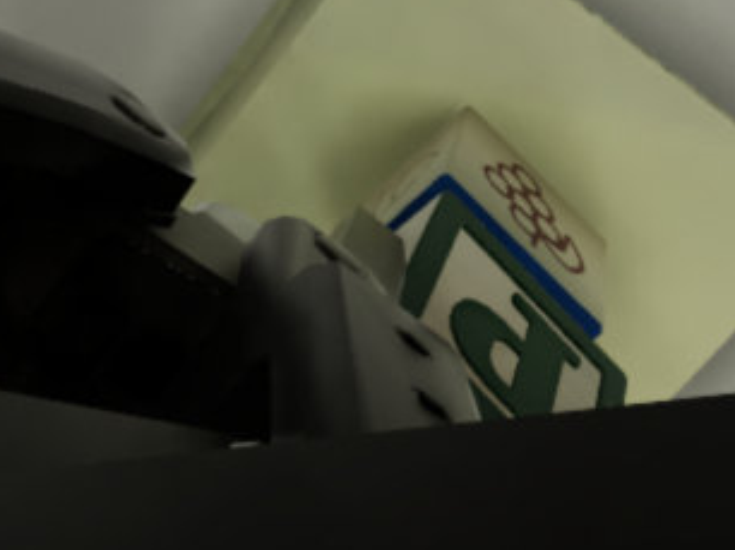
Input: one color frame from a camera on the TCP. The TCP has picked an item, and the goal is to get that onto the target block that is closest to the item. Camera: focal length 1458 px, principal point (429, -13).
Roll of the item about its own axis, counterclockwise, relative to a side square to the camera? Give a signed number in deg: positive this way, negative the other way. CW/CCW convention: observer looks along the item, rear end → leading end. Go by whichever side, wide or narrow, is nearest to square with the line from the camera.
-26.9

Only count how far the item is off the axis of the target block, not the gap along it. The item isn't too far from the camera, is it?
No, it isn't.

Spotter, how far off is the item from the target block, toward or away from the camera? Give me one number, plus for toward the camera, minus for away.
+7.9 mm

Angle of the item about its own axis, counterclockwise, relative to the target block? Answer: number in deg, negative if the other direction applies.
-1.6

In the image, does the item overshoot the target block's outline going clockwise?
Yes.

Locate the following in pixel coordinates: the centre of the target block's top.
(445, 322)

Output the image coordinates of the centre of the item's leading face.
(445, 355)

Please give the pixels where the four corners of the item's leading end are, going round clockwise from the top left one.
(269, 334), (447, 186), (629, 377), (443, 513)

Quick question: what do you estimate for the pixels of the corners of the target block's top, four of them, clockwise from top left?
(287, 315), (444, 171), (606, 329), (445, 466)

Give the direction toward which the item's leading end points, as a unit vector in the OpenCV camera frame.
[0.21, -0.27, 0.94]

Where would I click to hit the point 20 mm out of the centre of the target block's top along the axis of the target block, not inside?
(424, 399)

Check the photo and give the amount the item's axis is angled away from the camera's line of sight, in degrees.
32.0

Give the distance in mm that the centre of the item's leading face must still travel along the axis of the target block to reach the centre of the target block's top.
23.1 mm

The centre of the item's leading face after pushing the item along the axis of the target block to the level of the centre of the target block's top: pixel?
(466, 270)

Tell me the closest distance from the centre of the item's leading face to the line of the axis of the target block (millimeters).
8.0
